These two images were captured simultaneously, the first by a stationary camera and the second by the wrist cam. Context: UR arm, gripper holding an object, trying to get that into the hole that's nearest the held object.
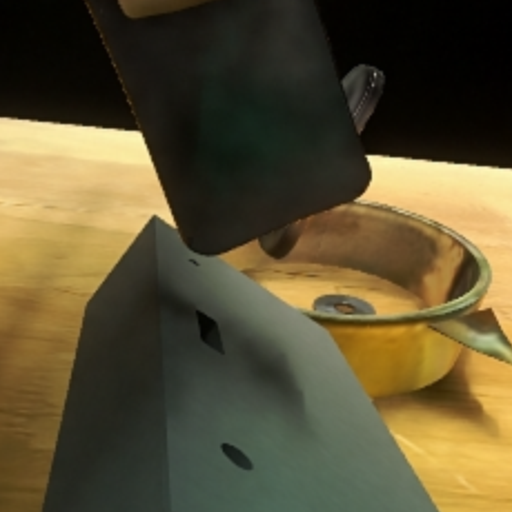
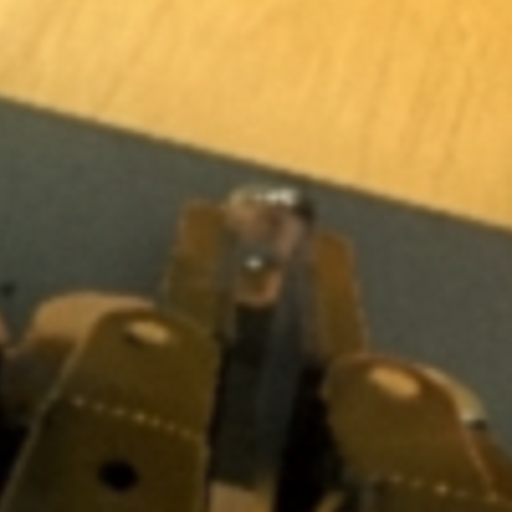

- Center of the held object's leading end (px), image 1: [266, 252]
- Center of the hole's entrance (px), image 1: [209, 330]
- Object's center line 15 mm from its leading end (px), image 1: [327, 146]
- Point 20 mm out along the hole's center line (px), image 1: [307, 201]
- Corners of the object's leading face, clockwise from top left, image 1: [253, 238], [265, 245], [281, 267], [268, 260]
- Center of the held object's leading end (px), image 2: [242, 297]
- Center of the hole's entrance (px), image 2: [225, 347]
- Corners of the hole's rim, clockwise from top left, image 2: [186, 325], [269, 347], [266, 370], [180, 347]
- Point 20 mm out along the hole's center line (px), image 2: [253, 258]
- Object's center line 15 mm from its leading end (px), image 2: [262, 240]
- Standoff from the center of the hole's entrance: 12.0 mm
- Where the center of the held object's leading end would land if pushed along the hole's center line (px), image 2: [226, 349]
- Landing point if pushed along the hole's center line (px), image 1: [208, 330]
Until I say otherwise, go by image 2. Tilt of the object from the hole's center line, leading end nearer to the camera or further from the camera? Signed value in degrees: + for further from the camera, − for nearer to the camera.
7
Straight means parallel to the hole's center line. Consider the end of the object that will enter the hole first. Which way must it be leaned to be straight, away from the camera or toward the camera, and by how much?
Toward the camera, 7°
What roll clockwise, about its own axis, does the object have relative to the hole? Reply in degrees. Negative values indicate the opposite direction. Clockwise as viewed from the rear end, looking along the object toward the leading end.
-6
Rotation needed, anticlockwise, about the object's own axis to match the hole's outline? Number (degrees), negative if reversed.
-6
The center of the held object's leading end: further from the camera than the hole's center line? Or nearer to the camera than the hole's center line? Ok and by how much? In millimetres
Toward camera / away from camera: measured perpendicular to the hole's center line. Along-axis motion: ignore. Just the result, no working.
Nearer, 0.2 mm
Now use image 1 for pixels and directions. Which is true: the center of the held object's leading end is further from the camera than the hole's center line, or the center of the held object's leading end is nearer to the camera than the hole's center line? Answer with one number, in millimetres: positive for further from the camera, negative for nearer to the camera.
-0.2
